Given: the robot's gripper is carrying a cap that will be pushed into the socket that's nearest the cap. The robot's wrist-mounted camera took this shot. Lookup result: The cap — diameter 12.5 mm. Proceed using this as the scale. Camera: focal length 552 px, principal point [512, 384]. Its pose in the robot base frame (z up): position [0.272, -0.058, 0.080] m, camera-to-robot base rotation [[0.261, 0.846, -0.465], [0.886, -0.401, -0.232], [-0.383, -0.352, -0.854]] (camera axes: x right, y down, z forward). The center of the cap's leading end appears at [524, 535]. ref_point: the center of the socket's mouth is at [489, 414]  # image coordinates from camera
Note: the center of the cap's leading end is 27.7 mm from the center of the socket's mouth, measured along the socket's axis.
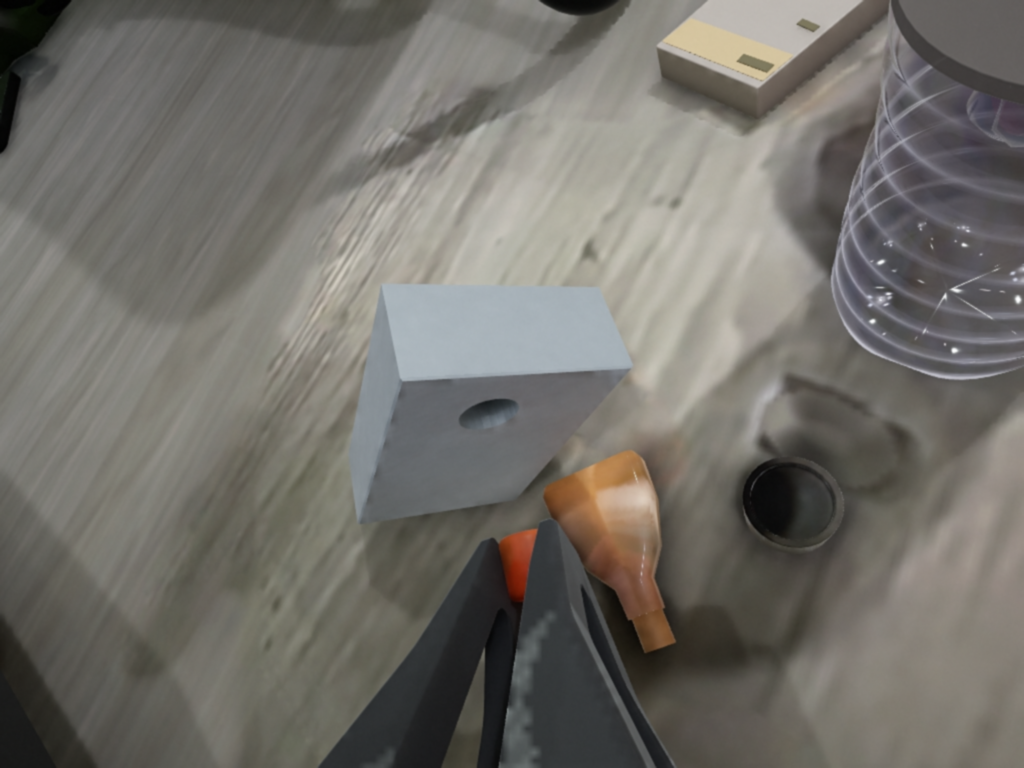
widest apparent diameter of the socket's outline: 63 px
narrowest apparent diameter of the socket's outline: 27 px
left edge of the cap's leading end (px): [497, 541]
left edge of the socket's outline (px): [458, 423]
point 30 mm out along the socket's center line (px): [523, 538]
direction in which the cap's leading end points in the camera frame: [-0.20, -0.88, 0.43]
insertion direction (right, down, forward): [-0.26, -0.85, 0.47]
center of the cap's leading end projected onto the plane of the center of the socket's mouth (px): [494, 427]
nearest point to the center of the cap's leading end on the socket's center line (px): [520, 527]

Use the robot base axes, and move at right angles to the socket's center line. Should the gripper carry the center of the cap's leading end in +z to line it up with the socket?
yes

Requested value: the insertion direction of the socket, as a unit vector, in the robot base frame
[-1.00, 0.00, 0.00]

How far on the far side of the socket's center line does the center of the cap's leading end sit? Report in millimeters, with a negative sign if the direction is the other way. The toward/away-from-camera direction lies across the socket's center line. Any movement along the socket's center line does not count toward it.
7.9

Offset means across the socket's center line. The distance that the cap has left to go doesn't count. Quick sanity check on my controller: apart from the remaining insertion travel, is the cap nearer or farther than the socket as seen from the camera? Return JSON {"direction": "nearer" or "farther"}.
{"direction": "farther"}

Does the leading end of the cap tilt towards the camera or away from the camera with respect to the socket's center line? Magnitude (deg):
3 degrees towards

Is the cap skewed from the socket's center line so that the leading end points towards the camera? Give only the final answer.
yes

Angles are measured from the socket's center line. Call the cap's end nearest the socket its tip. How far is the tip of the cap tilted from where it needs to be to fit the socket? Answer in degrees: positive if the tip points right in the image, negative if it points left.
+4°

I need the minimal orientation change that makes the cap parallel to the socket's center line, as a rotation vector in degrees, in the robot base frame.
[0, -1, 4]

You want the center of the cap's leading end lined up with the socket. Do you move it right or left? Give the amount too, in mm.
0.5 mm left

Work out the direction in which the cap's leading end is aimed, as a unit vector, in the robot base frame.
[-1.00, 0.08, 0.02]
